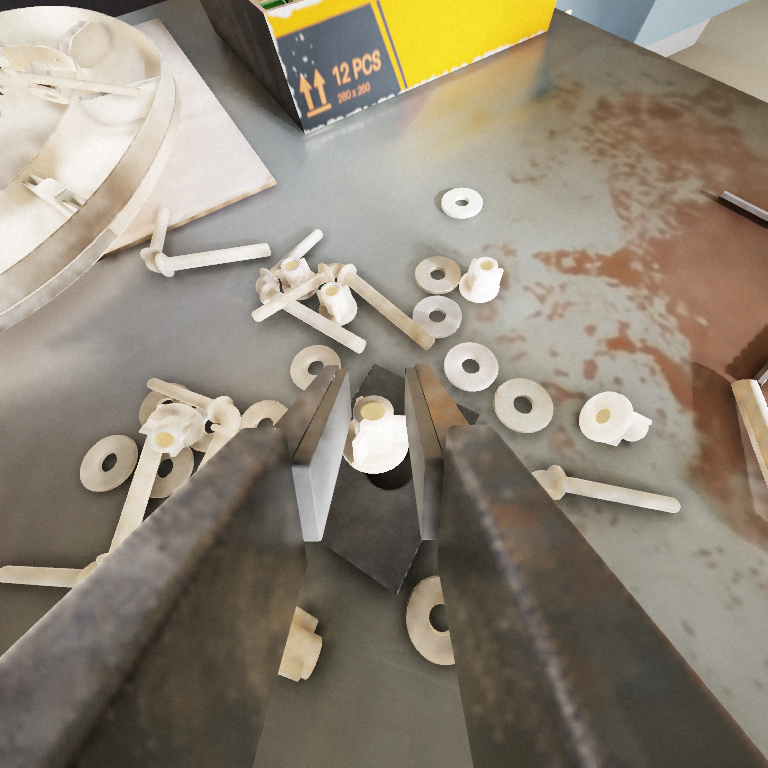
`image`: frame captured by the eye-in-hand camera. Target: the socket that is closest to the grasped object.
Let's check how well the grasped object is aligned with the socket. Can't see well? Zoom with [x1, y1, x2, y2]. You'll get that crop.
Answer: [320, 380, 470, 530]
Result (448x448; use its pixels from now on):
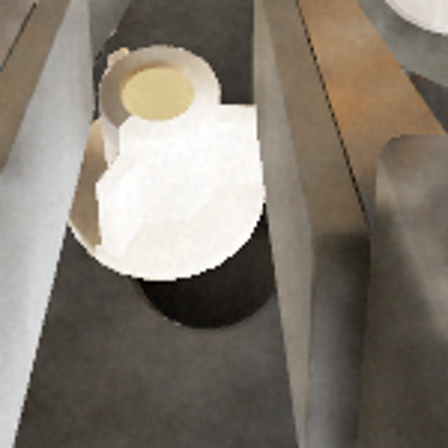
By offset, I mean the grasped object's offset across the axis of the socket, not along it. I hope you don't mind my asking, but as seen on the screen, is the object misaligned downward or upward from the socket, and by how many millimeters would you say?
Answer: Upward, 3.4 mm
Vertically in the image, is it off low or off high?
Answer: High
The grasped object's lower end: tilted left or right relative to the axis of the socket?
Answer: Left
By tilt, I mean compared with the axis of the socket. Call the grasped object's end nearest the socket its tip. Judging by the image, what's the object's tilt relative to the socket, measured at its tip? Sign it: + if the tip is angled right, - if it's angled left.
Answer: -3°
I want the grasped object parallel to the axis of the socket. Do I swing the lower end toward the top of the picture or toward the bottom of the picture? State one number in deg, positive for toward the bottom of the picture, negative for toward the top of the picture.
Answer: -22
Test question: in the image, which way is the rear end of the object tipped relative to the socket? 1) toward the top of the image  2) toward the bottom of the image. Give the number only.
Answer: 1
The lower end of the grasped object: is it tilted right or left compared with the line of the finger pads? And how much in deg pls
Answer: Left, 1°
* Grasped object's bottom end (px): (164, 186)
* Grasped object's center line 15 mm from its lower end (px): (159, 110)
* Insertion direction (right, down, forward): [0.07, 0.37, 0.93]
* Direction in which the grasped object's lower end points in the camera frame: [0.01, 0.69, 0.72]
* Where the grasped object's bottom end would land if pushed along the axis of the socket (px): (181, 216)
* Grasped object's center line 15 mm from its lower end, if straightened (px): (149, 161)
